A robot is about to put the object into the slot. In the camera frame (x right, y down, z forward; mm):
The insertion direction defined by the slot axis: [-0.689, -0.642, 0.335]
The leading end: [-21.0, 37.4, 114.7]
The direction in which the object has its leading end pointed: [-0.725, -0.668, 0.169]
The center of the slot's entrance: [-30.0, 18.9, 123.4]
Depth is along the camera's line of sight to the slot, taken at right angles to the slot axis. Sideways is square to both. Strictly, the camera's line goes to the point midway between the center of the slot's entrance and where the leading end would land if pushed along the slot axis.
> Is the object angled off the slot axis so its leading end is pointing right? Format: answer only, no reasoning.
No

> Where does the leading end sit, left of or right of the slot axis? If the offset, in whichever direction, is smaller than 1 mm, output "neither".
Left

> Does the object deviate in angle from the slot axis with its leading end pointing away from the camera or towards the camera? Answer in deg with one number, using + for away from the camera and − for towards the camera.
-9

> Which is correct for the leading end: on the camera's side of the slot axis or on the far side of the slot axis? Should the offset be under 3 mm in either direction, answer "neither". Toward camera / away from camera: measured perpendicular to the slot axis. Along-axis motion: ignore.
neither
